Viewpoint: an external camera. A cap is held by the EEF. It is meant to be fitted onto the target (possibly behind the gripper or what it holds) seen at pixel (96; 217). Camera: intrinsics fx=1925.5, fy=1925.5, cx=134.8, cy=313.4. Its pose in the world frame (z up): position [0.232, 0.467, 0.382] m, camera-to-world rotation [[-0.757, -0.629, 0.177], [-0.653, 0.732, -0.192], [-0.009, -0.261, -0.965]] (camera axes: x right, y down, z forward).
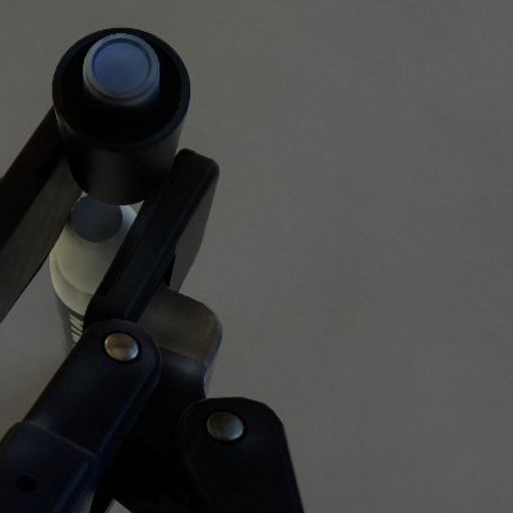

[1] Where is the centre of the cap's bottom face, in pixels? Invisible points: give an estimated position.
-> (120, 159)
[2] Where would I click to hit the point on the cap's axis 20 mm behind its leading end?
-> (121, 100)
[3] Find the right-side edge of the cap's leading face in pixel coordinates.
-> (172, 156)
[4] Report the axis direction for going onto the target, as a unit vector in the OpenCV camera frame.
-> [0.01, 0.26, 0.97]
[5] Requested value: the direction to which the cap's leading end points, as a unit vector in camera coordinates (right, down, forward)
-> [-0.01, 0.34, 0.94]
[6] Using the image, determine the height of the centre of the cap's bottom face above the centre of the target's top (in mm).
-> 15.1
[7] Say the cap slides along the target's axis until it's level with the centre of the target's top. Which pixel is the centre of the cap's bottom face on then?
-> (122, 192)
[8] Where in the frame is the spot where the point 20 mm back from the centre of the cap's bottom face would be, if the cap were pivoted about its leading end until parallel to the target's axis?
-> (118, 110)
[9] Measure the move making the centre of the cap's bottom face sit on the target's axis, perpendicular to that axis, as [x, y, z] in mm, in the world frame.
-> [0.3, 5.7, 0.0]
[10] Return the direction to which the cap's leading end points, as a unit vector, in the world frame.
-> [-0.04, 0.07, -1.00]
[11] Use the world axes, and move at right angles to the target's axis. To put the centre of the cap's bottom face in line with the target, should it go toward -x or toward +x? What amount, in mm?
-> 0.3 mm +x
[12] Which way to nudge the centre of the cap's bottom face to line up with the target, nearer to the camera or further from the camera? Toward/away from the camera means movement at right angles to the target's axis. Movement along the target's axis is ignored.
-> nearer
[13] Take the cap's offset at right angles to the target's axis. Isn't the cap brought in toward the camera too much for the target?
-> No
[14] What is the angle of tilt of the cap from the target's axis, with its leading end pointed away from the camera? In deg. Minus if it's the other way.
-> -4.5
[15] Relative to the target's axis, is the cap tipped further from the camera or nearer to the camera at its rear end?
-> further
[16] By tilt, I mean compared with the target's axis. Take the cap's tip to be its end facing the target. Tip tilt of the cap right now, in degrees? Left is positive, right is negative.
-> +1.5°
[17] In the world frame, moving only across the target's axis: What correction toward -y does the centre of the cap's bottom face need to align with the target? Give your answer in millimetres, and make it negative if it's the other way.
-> -5.7
